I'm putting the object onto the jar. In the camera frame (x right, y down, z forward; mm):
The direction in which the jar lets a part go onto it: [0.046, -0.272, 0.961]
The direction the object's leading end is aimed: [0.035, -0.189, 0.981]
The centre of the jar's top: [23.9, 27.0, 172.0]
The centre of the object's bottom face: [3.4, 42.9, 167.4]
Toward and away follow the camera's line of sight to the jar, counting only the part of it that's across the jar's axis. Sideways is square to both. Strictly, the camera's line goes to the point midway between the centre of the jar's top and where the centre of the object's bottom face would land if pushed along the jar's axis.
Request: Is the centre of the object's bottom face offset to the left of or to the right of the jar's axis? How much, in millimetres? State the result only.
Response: 21.2 mm left
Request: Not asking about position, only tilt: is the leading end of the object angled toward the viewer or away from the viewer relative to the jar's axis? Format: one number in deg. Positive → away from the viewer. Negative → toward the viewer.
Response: +5
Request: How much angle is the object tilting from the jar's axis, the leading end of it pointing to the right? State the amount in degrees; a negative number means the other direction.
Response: -1
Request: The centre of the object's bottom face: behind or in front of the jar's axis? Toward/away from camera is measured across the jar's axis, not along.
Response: Behind
